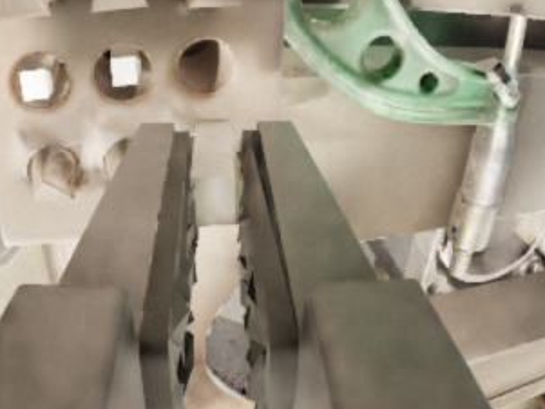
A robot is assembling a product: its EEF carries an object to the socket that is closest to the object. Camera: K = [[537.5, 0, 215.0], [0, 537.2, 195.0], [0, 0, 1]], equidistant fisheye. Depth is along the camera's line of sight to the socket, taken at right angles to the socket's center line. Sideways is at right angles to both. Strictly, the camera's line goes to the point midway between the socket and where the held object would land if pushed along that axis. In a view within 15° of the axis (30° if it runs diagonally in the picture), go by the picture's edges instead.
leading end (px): (216, 137)
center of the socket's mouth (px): (206, 67)
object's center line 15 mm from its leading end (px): (216, 173)
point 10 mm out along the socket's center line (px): (215, 84)
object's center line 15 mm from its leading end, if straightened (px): (237, 186)
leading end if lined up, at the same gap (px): (239, 125)
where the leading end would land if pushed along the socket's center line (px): (189, 77)
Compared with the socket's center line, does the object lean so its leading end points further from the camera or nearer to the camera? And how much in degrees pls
11° further
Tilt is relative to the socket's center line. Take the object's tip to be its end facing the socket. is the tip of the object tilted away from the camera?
yes
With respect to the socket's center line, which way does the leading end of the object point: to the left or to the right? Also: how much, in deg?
6° right
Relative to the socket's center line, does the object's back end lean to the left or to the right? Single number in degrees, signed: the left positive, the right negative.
+6
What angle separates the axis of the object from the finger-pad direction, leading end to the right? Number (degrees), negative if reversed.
0
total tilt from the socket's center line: 13°
